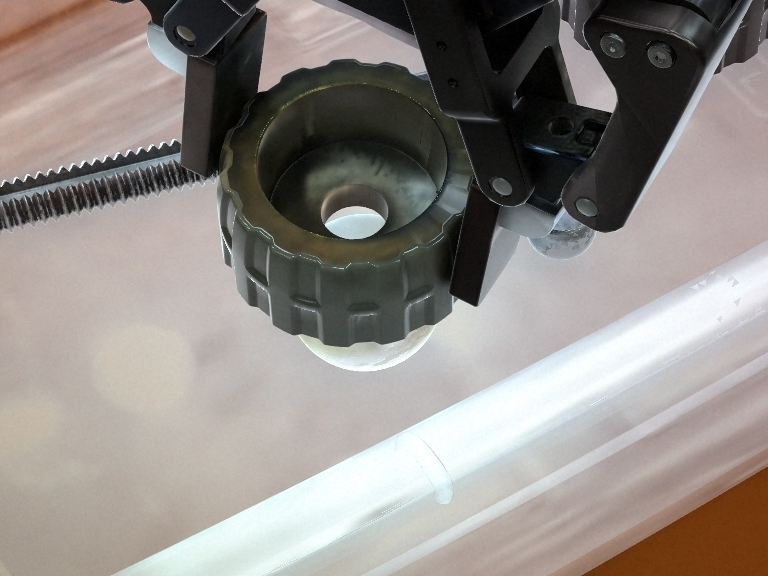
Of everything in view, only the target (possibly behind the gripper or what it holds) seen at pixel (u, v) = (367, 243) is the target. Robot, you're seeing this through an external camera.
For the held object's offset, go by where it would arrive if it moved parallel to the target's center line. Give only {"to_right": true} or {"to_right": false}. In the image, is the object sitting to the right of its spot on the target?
{"to_right": false}
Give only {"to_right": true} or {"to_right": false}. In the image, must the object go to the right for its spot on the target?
{"to_right": true}
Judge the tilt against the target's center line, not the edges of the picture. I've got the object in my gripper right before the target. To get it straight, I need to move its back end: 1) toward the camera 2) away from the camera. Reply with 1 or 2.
2
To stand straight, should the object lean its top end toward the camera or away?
away
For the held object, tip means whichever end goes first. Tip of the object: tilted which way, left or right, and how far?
3° to the right
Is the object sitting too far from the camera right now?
No
